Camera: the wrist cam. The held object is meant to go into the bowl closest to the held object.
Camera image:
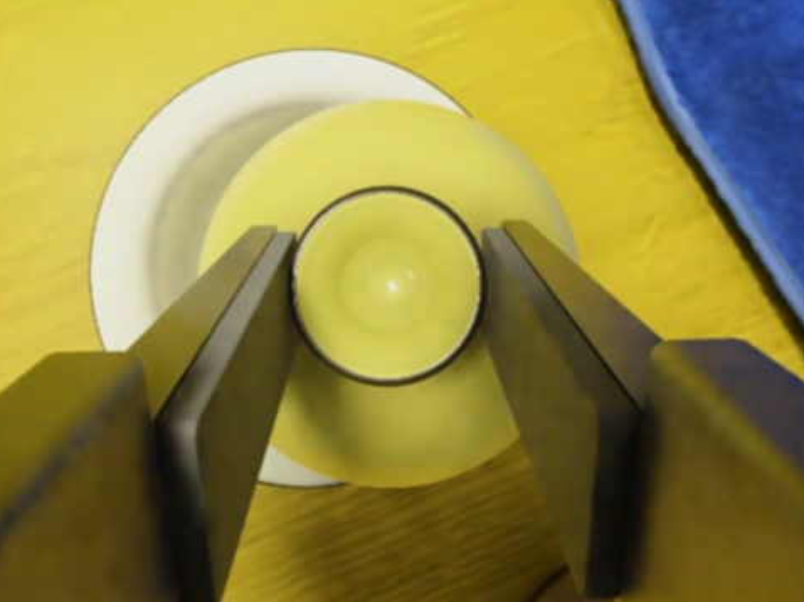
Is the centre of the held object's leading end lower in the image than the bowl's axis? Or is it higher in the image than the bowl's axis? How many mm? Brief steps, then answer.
Leading end at [388, 283], bowl at [315, 257]
Gap along the axis ≈ 4.4 mm
Pushed straight in, it lands at [387, 283]
Its miss has a component of 26.5 px down in the image
Scale that way ≈ 4.86 px/mm
Offset = 26.5 / 4.86 = 5.5 mm
So: Lower, 5.5 mm
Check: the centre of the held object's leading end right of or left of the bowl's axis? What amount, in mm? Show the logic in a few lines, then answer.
Leading end at [388, 283], bowl at [315, 257]
Gap along the axis ≈ 4.4 mm
Pushed straight in, it lands at [387, 283]
Its miss has a component of 72.2 px right
Scale that way ≈ 4.84 px/mm
Offset = 72.2 / 4.84 = 14.9 mm
So: Right, 14.9 mm
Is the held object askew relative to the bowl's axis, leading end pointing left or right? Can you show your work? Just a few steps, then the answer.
Leading end at [388, 283]
30 mm back along its center line: [387, 283]
If it were straight, that would be at [400, 284]
The difference has a component of 13.3 px left
At about 6.95 px/mm, that's 13.3 / 6.95 = 1.9 mm
Its rear end leans asin(1.9 / 30) = 4° that way, so its leading end points right
So: Right
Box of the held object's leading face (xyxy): [199, 101, 579, 484]
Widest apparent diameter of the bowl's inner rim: 422 px
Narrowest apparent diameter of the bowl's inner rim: 410 px
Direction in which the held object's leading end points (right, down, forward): [0.01, 0.13, 0.99]
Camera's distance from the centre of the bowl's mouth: 11.2 cm
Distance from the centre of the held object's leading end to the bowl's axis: 15.9 mm
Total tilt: 4°
